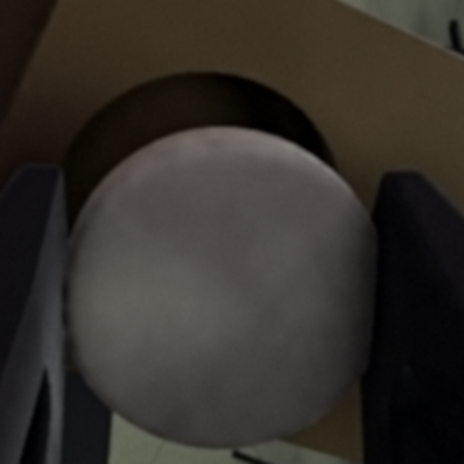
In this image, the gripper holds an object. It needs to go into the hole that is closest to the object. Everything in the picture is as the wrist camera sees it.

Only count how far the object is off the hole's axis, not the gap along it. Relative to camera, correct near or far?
Near
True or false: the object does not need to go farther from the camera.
True
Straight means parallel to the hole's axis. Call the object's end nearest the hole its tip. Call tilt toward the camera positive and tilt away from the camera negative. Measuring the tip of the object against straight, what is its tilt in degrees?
-10°
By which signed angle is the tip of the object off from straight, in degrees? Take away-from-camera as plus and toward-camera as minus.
+10°
